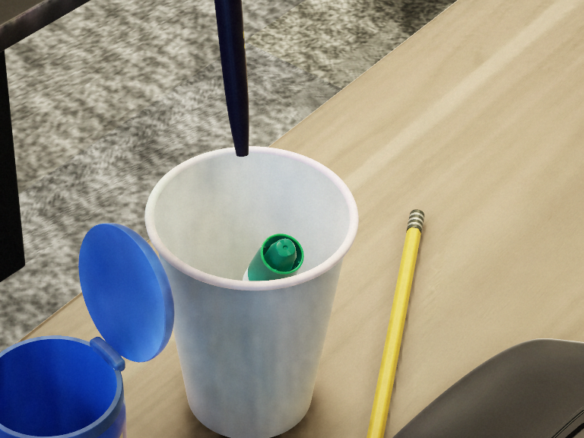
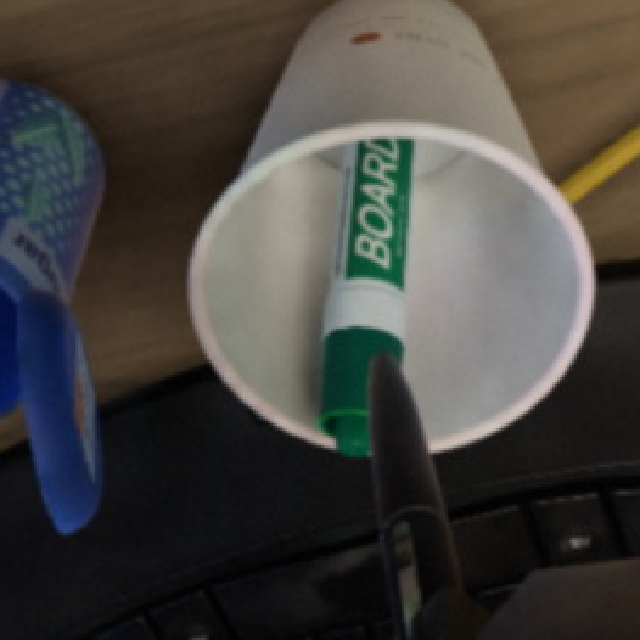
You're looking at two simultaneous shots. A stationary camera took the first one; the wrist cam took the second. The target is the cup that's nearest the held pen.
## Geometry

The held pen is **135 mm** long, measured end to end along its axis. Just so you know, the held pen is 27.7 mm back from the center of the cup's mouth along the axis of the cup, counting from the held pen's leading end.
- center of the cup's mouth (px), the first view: (252, 212)
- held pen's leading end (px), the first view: (242, 154)
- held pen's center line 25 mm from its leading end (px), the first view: (237, 96)
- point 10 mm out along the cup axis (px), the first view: (253, 194)
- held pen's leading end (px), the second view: (383, 362)
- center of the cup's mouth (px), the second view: (390, 305)
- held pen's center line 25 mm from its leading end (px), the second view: (392, 414)
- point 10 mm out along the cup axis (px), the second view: (391, 332)
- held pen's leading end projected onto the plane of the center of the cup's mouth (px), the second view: (383, 283)
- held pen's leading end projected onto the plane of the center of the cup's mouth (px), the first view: (241, 206)

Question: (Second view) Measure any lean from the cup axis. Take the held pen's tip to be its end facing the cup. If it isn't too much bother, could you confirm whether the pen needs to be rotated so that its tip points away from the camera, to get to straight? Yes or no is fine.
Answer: No

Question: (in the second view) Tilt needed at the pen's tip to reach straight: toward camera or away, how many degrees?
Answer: Toward, 16°

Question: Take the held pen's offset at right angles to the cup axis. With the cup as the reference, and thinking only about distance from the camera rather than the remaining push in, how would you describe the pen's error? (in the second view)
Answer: Closer to the camera than the target

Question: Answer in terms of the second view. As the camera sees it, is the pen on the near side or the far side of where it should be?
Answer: the near side

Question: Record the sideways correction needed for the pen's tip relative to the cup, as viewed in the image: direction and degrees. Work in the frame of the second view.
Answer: Right, 4°

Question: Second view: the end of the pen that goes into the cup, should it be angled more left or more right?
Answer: right

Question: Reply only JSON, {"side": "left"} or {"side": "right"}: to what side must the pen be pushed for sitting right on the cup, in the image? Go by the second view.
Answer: {"side": "right"}

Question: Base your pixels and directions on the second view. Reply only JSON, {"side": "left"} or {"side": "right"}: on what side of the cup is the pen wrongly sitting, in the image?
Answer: {"side": "left"}
